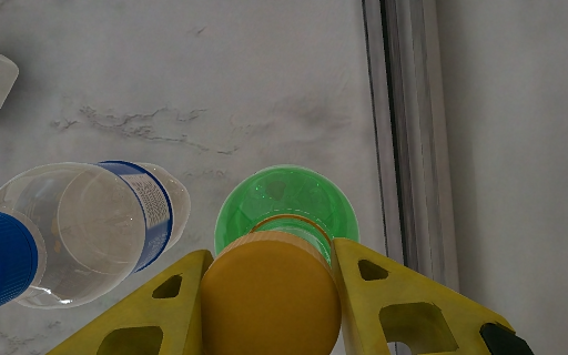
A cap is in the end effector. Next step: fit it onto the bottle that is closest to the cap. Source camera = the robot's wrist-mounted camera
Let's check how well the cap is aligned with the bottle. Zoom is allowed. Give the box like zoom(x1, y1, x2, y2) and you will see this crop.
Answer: zoom(180, 165, 370, 355)
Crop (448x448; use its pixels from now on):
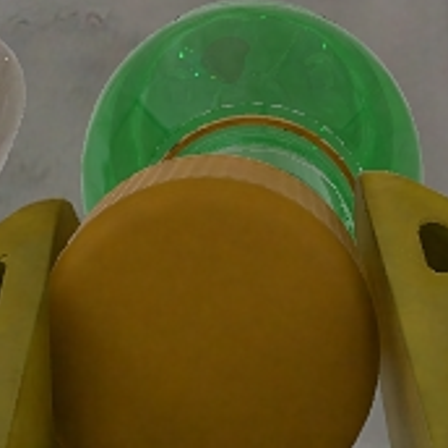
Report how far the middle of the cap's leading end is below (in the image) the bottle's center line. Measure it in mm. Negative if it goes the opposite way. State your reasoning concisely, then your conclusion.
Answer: Leading end at (212, 311), bottle at (252, 257)
Gap along the axis ≈ 22.0 mm
Pushed straight on, it lands at (219, 253)
Its miss has a component of 3.5 px toward the top of the picture
Scale that way ≈ 8.54 px/mm
Offset = 3.5 / 8.54 = 0.4 mm
Answer: -0.4
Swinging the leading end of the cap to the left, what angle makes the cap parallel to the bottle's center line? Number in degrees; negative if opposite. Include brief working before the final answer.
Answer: Leading end at (212, 311)
10 mm back along its center line: (206, 345)
If it were straight, that would be at (208, 348)
The difference has a component of 1.7 px to the left
At about 11.68 px/mm, that's 1.7 / 11.68 = 0.1 mm
Its rear end leans asin(0.1 / 10) = 1° that way, so its leading end points to the right
Answer: +1
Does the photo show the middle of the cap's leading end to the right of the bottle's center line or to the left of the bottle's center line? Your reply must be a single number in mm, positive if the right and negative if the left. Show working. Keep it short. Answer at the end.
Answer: Leading end at (212, 311), bottle at (252, 257)
Gap along the axis ≈ 22.0 mm
Pushed straight on, it lands at (219, 253)
Its miss has a component of 32.3 px to the left
Scale that way ≈ 8.56 px/mm
Offset = 32.3 / 8.56 = 3.8 mm
Answer: -3.8
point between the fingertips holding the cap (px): (204, 209)
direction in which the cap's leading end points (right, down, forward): [0.02, -0.01, 1.00]
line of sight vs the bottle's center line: 14 deg
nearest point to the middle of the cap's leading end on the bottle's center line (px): (252, 316)
